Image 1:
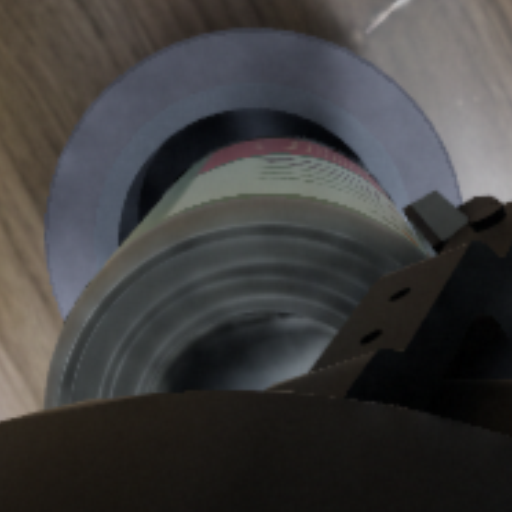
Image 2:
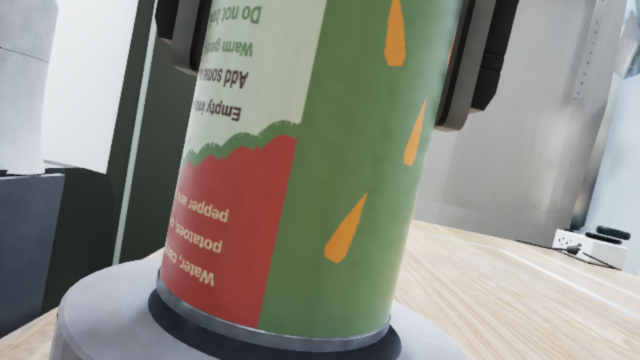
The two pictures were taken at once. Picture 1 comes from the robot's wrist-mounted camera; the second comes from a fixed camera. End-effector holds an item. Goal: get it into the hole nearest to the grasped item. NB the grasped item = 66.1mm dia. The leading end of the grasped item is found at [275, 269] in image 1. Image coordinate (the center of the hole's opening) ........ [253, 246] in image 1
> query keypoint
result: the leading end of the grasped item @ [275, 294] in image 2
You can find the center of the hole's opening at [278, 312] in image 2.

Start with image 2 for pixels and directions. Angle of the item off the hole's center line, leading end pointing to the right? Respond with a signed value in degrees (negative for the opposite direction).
0
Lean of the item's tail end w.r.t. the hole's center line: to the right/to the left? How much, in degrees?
0°
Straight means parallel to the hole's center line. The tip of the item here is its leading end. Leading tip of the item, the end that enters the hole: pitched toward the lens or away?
Away
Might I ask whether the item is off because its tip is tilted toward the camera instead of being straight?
No
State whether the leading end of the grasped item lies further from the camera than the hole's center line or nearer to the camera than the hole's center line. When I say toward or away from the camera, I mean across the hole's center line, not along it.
Further
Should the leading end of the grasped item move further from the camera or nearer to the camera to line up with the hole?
Nearer
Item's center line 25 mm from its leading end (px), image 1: [274, 295]
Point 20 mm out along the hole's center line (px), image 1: [252, 265]
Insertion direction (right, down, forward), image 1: [0.02, -0.23, 0.97]
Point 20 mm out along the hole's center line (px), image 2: [293, 241]
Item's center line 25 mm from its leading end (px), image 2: [293, 210]
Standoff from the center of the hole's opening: 2.2 mm
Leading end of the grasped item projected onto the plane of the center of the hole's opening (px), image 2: [274, 302]
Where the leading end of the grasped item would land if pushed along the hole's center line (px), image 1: [275, 267]
